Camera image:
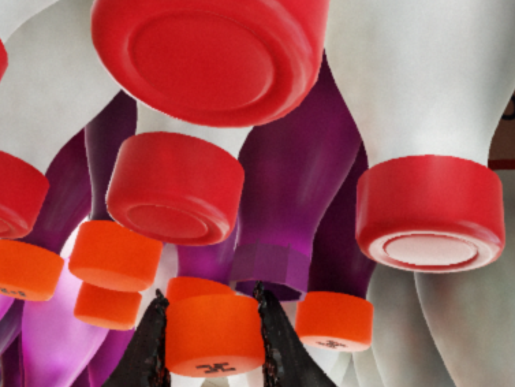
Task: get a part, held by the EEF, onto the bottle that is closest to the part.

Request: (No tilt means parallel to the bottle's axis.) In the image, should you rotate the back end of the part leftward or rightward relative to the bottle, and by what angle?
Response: Leftward, 13°
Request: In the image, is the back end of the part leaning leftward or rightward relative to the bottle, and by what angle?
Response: Rightward, 13°
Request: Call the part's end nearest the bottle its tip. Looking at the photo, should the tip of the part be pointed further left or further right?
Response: It should be pointed further right.
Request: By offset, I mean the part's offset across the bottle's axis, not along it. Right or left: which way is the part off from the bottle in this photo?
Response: It's off to the left.
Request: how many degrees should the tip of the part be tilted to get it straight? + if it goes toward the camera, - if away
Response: +6°
